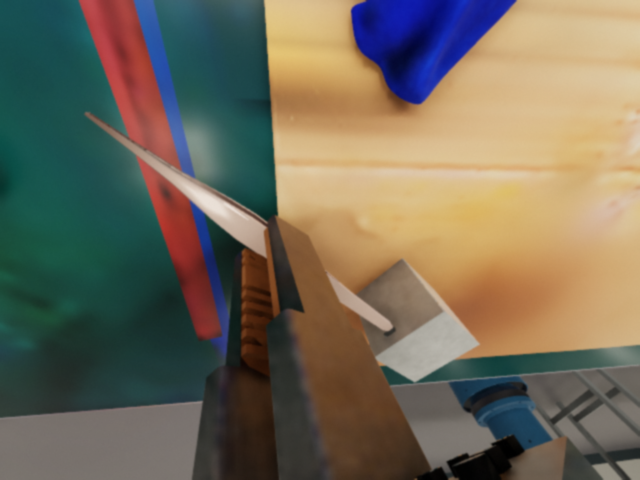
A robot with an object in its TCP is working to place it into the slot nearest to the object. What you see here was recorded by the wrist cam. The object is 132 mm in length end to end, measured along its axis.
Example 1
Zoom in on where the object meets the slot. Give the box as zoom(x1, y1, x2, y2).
zoom(340, 270, 440, 370)
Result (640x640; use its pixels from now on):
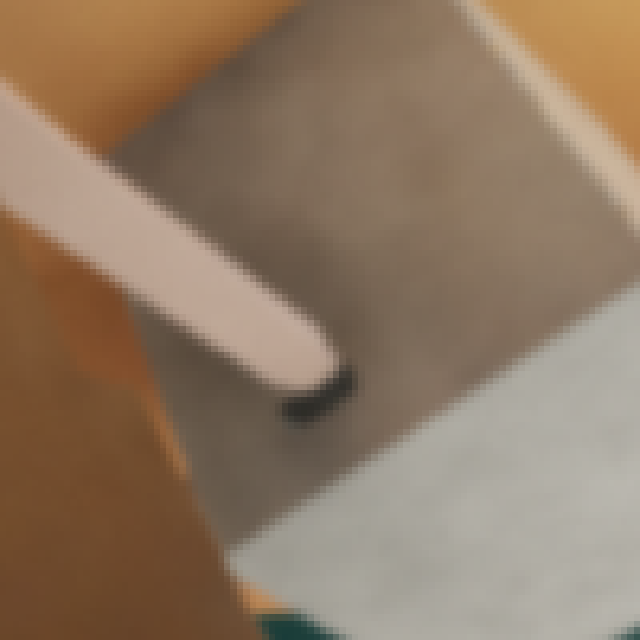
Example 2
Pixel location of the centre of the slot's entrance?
(317, 398)
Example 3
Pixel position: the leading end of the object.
(317, 372)
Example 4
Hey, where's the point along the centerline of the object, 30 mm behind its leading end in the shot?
(48, 180)
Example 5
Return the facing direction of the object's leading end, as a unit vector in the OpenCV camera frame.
[0.73, 0.58, 0.36]
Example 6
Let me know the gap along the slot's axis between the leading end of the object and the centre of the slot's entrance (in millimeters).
1.4 mm
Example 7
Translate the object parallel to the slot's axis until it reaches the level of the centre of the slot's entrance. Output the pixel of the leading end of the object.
(328, 379)
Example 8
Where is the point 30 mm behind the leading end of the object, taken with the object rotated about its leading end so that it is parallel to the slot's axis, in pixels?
(62, 189)
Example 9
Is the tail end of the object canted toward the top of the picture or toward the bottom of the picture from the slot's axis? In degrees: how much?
0°
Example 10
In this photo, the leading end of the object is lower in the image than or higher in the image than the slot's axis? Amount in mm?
Higher, 1.6 mm
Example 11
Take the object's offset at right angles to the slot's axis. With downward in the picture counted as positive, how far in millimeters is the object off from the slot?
-1.6 mm
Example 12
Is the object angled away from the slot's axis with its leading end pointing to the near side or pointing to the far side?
Near side
